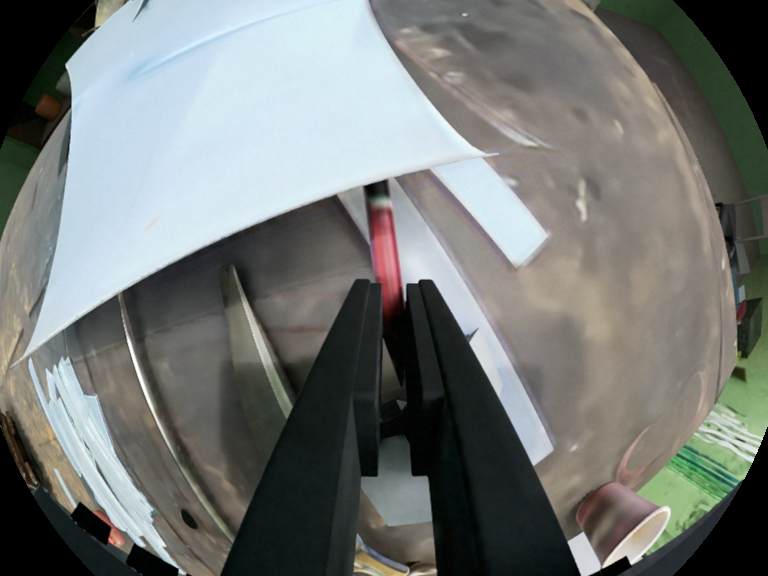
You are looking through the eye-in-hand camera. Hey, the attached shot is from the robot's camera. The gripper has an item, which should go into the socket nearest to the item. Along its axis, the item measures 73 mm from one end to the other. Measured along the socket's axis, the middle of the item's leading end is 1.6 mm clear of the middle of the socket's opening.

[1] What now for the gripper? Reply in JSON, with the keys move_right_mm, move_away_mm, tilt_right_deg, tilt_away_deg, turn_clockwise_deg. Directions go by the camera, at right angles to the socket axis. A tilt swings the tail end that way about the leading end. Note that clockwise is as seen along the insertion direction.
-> {"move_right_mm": -6.9, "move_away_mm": -8.2, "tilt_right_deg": -17, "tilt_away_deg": 7, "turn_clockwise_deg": 0}
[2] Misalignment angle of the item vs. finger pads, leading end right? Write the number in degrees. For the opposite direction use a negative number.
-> 8
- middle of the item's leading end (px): (401,386)
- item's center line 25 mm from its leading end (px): (390,300)
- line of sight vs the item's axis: 67°
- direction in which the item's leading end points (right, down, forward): [0.13, 0.99, 0.04]
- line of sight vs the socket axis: 69°
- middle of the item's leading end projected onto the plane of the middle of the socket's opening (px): (404,391)
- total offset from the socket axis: 0.0107 m
